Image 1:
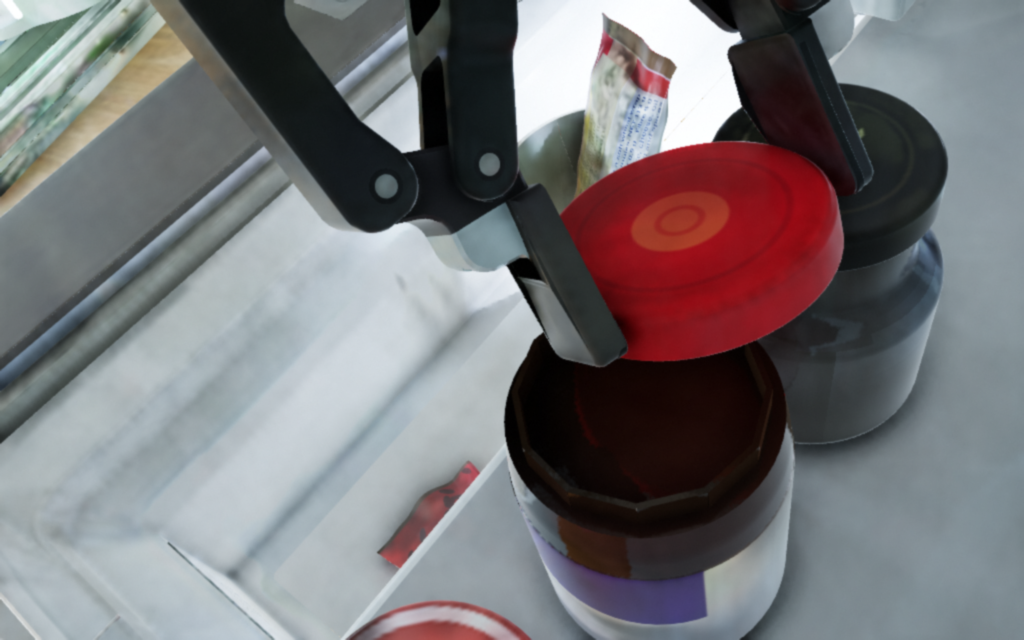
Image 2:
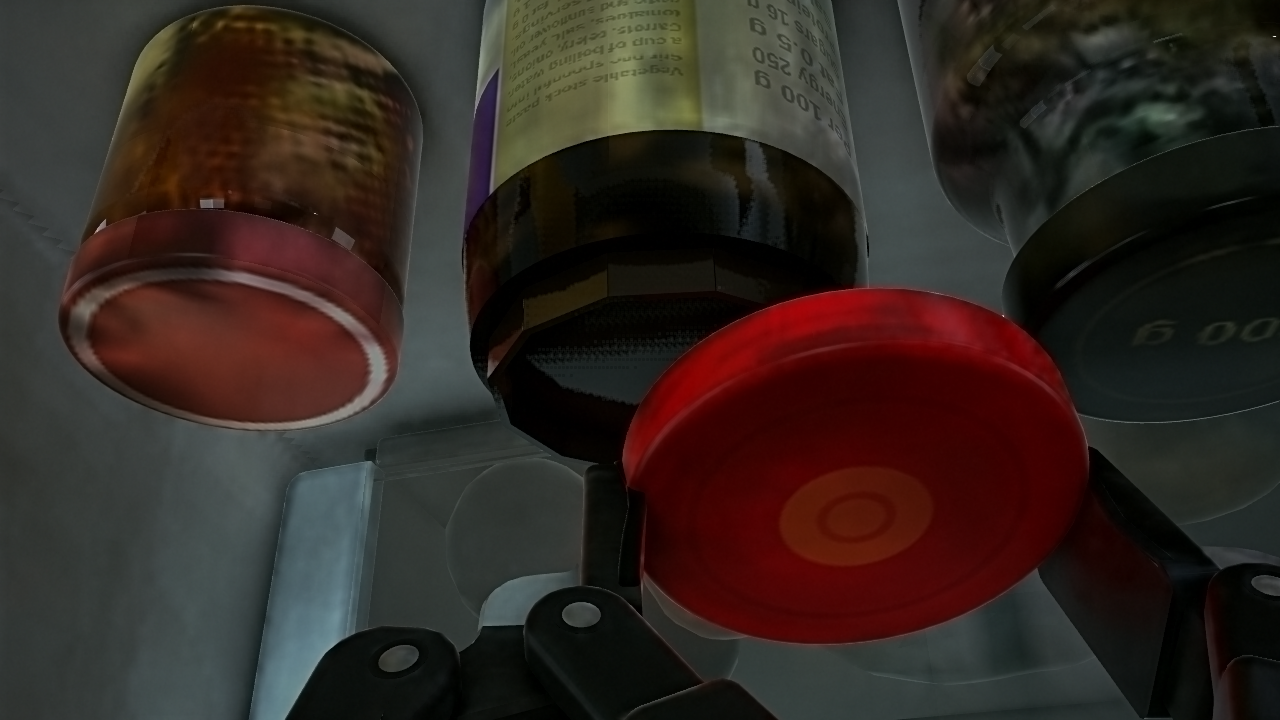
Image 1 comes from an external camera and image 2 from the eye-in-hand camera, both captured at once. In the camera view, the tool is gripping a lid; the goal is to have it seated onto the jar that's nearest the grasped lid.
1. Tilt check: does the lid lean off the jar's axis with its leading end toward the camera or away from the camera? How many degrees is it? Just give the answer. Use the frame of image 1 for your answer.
Toward, 13°
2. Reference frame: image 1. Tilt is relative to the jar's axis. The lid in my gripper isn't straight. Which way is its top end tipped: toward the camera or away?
Away from the camera.
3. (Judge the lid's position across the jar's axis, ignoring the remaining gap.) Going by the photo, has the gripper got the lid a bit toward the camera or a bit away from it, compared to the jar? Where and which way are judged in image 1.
A bit away from the camera, 22.0 mm.
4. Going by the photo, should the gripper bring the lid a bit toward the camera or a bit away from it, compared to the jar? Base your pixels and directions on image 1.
A bit toward the camera, 22.0 mm.
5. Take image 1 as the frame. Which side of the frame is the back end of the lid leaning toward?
Left
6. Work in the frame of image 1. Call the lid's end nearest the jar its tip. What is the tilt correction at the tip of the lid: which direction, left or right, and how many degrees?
Left, 9°
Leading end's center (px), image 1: (690, 260)
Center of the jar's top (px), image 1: (638, 390)
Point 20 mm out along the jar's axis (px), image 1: (630, 337)
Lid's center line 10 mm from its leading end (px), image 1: (680, 224)
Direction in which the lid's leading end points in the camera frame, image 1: [0.33, 0.74, 0.59]
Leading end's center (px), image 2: (842, 459)
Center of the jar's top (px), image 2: (668, 395)
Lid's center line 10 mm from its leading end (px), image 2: (854, 512)
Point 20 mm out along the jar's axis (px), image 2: (673, 510)
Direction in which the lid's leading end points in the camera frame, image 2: [-0.03, -0.67, 0.74]
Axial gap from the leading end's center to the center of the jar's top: 16.5 mm
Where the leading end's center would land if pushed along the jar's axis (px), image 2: (830, 362)
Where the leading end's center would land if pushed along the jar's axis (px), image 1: (692, 306)
